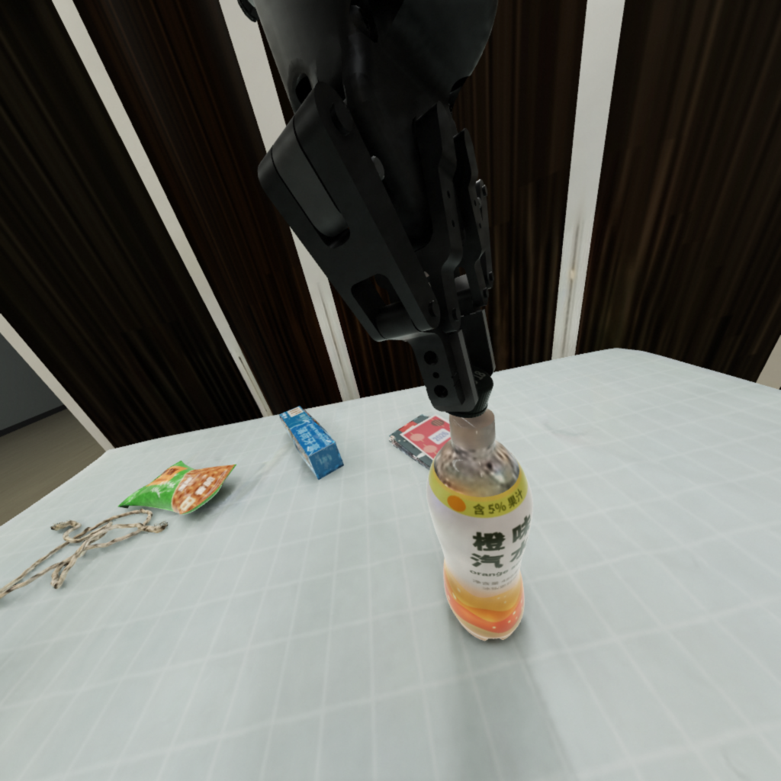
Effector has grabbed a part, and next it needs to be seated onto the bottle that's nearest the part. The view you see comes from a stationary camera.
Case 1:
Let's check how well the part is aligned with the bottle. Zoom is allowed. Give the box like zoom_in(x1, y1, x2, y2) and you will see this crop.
zoom_in(400, 360, 510, 470)
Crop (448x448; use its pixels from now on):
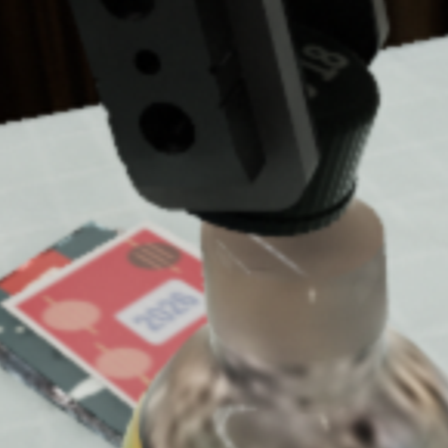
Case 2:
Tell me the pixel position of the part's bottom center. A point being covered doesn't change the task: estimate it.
(240, 164)
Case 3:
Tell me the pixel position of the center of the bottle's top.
(289, 229)
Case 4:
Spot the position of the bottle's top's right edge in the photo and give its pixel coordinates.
(385, 226)
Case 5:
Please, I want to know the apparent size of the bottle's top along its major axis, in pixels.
184 px
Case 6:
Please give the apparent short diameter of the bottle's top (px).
99 px
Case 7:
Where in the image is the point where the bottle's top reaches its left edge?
(198, 231)
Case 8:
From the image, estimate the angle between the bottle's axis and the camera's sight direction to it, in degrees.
56°
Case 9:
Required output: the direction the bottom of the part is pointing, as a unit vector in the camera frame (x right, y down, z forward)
[-0.08, 0.81, 0.58]
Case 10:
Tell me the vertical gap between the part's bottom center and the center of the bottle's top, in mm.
9.9 mm
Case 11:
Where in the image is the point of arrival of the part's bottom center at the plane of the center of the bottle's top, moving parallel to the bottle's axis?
(245, 223)
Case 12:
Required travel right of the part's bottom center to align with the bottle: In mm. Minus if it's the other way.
6.0
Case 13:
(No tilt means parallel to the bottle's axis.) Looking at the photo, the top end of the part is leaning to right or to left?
right
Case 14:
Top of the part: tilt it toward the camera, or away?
Away
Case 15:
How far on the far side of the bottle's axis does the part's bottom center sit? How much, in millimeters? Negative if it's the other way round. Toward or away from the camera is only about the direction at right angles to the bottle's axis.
1.8
